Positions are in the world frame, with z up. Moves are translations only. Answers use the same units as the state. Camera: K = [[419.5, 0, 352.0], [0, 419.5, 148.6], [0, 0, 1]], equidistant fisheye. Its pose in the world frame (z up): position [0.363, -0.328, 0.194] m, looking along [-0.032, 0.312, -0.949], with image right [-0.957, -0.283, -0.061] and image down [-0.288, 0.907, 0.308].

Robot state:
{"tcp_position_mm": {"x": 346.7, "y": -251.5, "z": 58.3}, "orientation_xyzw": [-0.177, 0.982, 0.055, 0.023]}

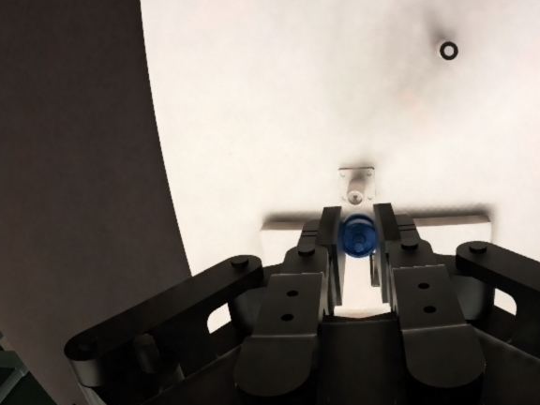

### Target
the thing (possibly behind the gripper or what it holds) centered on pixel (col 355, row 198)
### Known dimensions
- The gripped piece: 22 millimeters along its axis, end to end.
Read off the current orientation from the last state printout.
[-0.177, 0.982, 0.055, 0.023]
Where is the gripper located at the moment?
{"x": 346.7, "y": -251.5, "z": 58.3}
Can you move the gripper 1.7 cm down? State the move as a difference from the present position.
{"x": 0.0, "y": 0.0, "z": -17.0}
